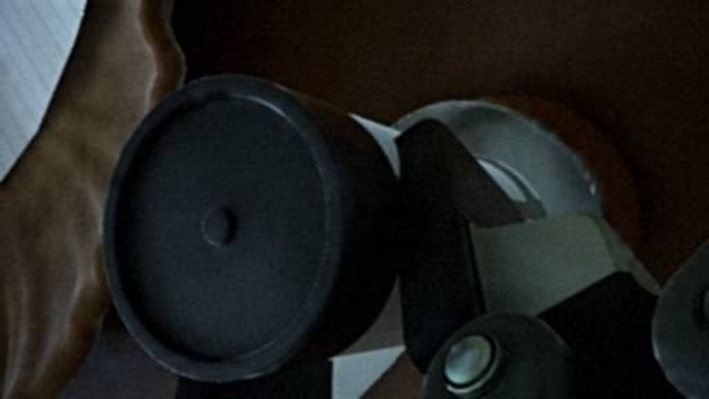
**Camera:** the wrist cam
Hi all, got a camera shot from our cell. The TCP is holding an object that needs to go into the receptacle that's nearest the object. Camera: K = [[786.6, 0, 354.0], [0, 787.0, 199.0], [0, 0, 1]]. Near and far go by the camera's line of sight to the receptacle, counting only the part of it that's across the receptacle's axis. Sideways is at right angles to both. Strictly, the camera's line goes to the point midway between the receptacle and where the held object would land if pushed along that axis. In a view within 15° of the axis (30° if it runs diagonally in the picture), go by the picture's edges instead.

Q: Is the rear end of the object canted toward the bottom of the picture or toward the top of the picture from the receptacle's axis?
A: up
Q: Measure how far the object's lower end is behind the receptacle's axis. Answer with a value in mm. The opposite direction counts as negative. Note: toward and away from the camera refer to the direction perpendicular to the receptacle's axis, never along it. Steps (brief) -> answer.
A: Leading end at (462, 246), receptacle at (466, 242)
Gap along the axis ≈ 8.7 mm
Pushed straight in, it lands at (481, 235)
Its miss has a component of 16.7 px toward the viewer
Scale that way ≈ 4.69 px/mm
Offset = 16.7 / 4.69 = 3.6 mm
Answer: -3.6
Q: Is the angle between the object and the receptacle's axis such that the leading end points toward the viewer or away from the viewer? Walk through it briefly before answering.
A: Leading end at (462, 246)
50 mm back along its center line: (314, 234)
If it were straight, that would be at (298, 335)
The difference has a component of 52.6 px toward the viewer
At about 6.16 px/mm, that's 52.6 / 6.16 = 8.5 mm
Its rear end leans asin(8.5 / 50) = 10° that way, so its leading end points away from the viewer
Answer: away
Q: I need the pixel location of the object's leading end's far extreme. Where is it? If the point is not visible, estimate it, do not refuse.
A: (387, 283)
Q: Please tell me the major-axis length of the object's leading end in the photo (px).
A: 183 px
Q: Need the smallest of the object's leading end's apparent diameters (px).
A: 171 px
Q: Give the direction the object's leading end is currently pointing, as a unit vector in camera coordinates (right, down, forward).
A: [0.49, 0.08, 0.87]
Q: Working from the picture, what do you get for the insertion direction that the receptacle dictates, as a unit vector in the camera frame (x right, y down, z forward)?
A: [0.53, -0.18, 0.83]
